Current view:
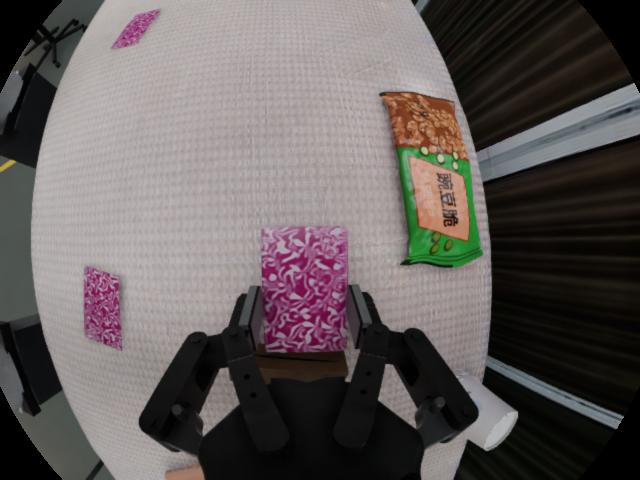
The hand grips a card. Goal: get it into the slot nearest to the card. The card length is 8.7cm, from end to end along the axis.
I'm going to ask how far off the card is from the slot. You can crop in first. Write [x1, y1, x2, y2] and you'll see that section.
[200, 180, 430, 410]
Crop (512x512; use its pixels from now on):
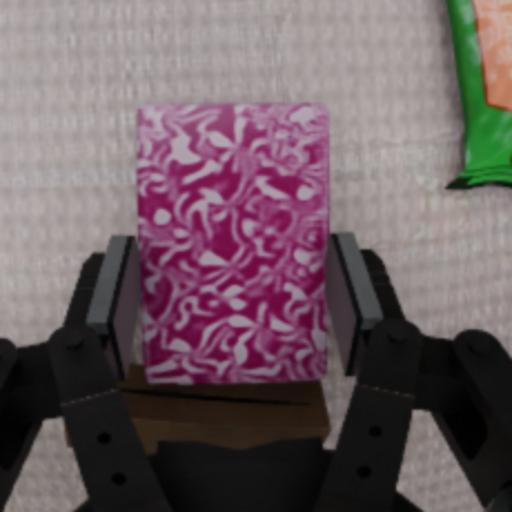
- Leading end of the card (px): (236, 384)
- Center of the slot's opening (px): (205, 397)
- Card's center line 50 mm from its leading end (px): (233, 229)
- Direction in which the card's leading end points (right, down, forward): [0.00, 1.00, -0.02]
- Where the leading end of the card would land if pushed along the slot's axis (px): (231, 401)
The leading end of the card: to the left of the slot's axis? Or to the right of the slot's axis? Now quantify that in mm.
Right, 9 mm
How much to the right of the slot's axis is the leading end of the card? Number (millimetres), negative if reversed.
9
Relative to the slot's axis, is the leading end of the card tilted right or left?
Right
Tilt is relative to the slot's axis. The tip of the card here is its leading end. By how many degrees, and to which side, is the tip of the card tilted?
13.7° to the right
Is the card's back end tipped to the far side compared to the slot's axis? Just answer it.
Yes
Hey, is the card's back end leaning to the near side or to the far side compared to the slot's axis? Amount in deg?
Far side, 25.9°
